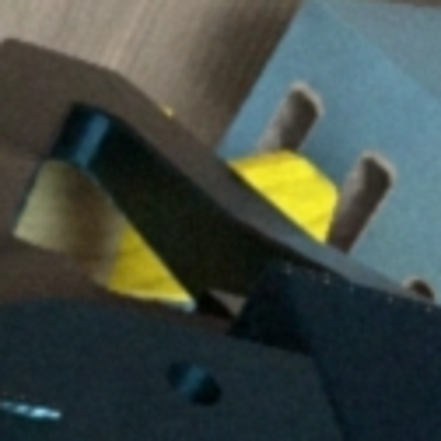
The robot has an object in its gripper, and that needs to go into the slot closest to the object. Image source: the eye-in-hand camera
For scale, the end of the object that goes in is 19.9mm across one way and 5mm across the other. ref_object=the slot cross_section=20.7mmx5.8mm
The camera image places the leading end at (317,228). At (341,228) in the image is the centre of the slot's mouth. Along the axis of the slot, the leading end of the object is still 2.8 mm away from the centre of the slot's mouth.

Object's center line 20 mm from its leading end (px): (206,232)
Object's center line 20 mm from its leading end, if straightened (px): (216,235)

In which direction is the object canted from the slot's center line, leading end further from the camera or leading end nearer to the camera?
Nearer

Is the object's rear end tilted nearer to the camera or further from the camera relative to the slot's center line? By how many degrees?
Further, 4°

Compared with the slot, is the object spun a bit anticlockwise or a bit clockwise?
anticlockwise

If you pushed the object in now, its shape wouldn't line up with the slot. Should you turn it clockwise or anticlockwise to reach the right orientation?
Turn it clockwise.
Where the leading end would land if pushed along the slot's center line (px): (330,227)

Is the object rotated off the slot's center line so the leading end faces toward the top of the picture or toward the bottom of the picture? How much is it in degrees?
Down, 1°

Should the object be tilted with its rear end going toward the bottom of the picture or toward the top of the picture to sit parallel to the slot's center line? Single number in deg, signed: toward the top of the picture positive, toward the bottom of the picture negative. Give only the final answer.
-1

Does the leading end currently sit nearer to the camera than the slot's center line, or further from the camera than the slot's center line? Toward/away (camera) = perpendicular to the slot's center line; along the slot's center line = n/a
Further

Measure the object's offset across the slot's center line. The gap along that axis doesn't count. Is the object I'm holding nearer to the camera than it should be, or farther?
It's farther than it should be.

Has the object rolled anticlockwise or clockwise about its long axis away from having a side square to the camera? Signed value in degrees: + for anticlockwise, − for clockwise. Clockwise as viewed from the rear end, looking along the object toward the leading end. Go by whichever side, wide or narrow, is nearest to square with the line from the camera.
-23
